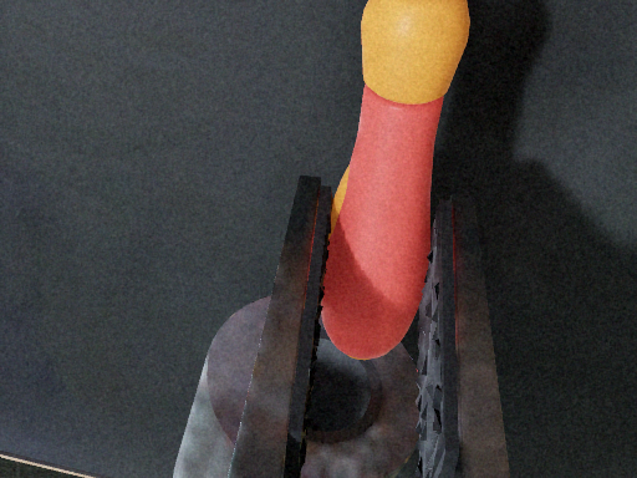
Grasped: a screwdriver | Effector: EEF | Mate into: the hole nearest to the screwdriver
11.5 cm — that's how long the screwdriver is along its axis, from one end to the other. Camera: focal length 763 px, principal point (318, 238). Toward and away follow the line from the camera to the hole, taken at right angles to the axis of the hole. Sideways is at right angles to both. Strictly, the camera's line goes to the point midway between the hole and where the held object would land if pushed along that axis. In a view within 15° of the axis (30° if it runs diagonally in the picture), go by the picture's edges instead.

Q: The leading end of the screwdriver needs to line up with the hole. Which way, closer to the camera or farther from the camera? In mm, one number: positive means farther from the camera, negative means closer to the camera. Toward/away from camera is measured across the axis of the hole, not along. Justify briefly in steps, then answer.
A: Leading end at (359, 350), hole at (318, 382)
Gap along the axis ≈ 11.7 mm
Pushed straight in, it lands at (344, 378)
Its miss has a component of 15.5 px farther from the camera
Scale that way ≈ 3.68 px/mm
Offset = 15.5 / 3.68 = 4.2 mm
Answer: -4.2

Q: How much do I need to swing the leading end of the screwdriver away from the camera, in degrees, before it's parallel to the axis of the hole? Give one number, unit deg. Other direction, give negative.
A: +4

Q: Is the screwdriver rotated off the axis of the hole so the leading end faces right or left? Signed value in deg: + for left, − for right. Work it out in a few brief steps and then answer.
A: Leading end at (359, 350)
50 mm back along its center line: (393, 153)
If it were straight, that would be at (448, 188)
The difference has a component of 65.6 px left
At about 5.85 px/mm, that's 65.6 / 5.85 = 11.2 mm
Its tail end leans asin(11.2 / 50) = 13° that way, so its leading end points right
Answer: -13
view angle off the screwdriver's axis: 44°
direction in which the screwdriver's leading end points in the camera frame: [-0.08, 0.78, 0.62]
